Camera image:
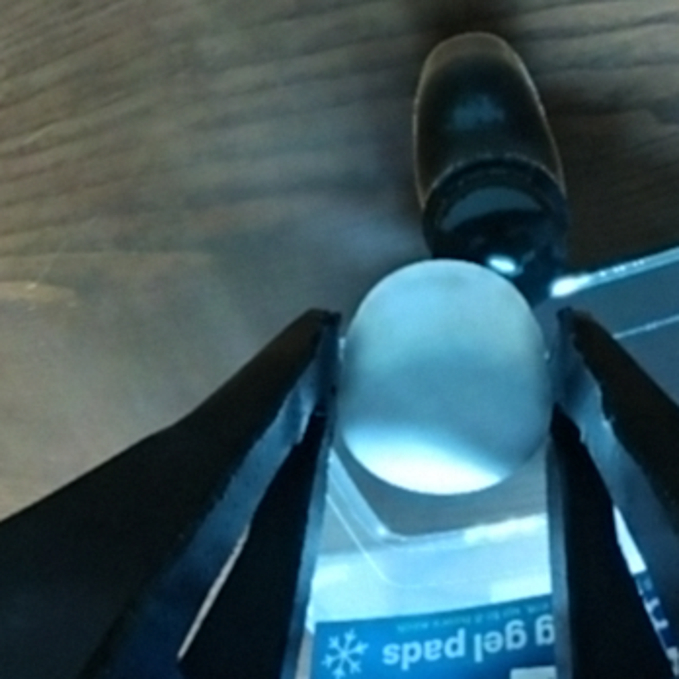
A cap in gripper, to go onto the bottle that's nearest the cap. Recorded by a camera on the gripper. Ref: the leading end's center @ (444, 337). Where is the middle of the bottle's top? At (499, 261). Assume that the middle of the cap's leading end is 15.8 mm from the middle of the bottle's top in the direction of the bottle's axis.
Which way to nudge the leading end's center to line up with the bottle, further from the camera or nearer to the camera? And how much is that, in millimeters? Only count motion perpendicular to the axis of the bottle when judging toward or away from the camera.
Nearer, 5 mm

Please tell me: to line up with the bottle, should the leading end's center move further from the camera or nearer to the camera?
Nearer

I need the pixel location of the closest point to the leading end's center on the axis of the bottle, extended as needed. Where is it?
(505, 309)

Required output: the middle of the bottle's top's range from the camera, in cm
11.7 cm

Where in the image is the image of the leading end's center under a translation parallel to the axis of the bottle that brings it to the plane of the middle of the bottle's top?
(446, 287)

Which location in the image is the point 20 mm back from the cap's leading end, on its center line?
(444, 421)

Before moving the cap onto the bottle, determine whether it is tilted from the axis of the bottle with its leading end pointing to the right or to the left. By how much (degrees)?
Left, 2°

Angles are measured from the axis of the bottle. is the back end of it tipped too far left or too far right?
right

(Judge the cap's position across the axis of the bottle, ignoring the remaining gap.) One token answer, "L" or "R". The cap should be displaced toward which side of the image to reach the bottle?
R

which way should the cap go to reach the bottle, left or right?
right

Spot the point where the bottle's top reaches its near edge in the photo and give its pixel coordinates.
(498, 198)

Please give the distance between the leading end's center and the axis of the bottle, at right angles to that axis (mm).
11 mm
